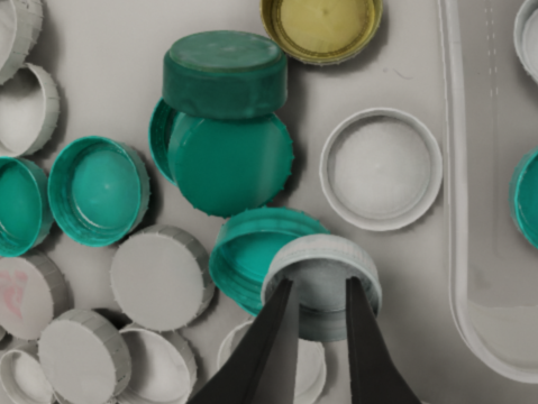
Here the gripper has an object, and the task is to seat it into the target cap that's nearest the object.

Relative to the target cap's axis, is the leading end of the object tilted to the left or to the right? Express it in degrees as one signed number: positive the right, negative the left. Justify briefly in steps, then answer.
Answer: Leading end at (323, 273)
10 mm back along its center line: (321, 302)
If it were straight, that would be at (321, 308)
The difference has a component of 1.5 px to the left
At about 4.34 px/mm, that's 1.5 / 4.34 = 0.3 mm
Its rear end leans asin(0.3 / 10) = 2° that way, so its leading end points to the right
Answer: 2

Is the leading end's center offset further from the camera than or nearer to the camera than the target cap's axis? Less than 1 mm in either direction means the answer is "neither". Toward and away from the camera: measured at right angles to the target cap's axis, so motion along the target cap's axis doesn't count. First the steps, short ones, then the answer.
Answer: Leading end at (323, 273), target cap at (272, 275)
Gap along the axis ≈ 18.4 mm
Pushed straight in, it lands at (326, 219)
Its miss has a component of 60.7 px nearer to the camera
Scale that way ≈ 2.23 px/mm
Offset = 60.7 / 2.23 = 27.2 mm
Answer: nearer

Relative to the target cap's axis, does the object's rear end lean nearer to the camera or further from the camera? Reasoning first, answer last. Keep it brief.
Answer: Leading end at (323, 273)
10 mm back along its center line: (321, 302)
If it were straight, that would be at (321, 308)
The difference has a component of 4.5 px nearer to the camera
At about 2.44 px/mm, that's 4.5 / 2.44 = 1.8 mm
Its rear end leans asin(1.8 / 10) = 10° that way, so its leading end points further from the camera
Answer: nearer
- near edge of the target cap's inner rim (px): (274, 233)
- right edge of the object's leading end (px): (376, 280)
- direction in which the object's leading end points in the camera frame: [0.09, -0.63, 0.77]
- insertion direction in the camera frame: [0.07, -0.77, 0.64]
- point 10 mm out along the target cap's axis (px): (269, 302)
